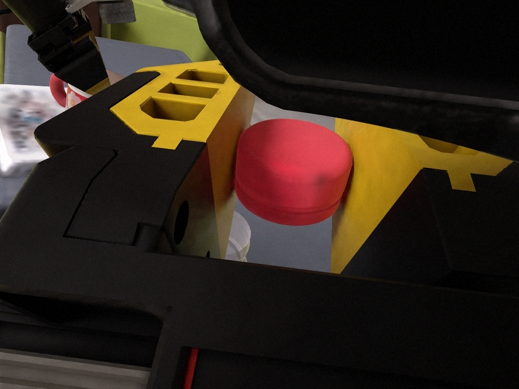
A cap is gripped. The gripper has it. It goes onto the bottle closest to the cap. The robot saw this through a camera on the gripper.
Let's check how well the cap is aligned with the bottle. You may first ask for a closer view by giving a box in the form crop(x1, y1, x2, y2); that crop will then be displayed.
crop(90, 89, 390, 389)
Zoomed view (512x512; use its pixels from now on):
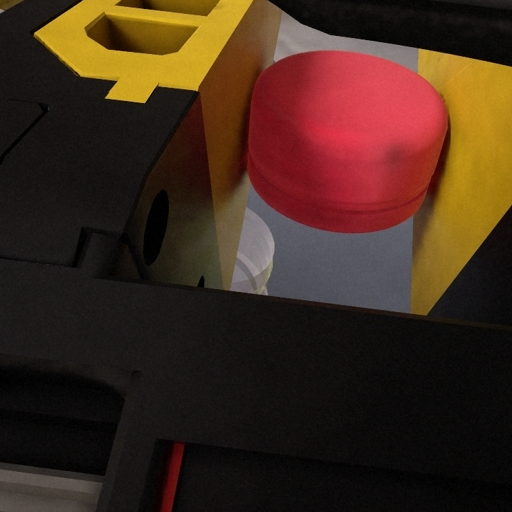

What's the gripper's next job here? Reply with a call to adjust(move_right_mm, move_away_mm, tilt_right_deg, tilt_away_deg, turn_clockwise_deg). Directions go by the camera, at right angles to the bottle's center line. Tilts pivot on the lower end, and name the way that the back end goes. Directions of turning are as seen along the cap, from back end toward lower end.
adjust(-18.2, 5.2, 11, 4, 0)

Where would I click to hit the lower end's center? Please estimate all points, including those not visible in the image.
(336, 173)

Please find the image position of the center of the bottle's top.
(210, 245)

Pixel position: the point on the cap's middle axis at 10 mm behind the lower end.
(345, 124)

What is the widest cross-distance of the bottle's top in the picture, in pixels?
133

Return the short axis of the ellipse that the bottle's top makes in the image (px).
91

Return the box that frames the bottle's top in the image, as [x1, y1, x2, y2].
[142, 203, 274, 295]

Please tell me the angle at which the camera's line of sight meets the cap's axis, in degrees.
54

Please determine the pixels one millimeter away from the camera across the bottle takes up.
3.2

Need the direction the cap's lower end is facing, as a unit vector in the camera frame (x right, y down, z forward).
[-0.09, 0.79, 0.61]

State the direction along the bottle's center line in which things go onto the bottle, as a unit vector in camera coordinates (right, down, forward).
[-0.29, 0.78, 0.56]

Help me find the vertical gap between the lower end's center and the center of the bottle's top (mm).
30.9

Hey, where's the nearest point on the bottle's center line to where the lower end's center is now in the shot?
(245, 124)

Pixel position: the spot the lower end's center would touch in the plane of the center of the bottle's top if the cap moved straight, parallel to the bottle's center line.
(286, 290)

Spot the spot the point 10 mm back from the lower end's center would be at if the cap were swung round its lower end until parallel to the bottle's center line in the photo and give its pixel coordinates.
(356, 125)

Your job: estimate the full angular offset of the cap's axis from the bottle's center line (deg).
11
